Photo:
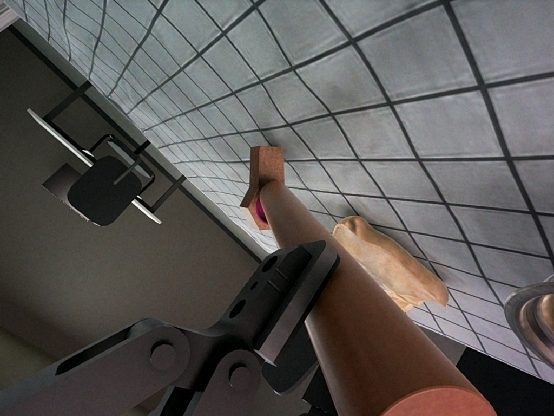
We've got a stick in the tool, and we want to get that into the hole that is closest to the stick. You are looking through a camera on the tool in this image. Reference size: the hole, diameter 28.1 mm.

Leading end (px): [275, 196]
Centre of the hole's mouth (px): [271, 207]
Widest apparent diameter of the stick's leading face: 31 px
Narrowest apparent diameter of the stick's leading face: 30 px
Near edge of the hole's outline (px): [257, 205]
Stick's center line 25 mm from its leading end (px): [278, 202]
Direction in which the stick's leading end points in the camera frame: [-0.12, -0.21, 0.97]
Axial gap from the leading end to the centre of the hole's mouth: 7.3 mm
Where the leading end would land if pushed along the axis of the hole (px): [271, 196]
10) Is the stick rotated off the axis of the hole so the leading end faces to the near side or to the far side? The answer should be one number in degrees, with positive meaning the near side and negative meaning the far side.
-20
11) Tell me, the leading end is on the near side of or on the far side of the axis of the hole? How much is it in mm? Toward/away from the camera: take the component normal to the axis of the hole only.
2.3 mm to the near side
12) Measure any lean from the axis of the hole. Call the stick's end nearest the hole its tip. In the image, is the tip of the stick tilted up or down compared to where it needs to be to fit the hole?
up
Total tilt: 23 deg
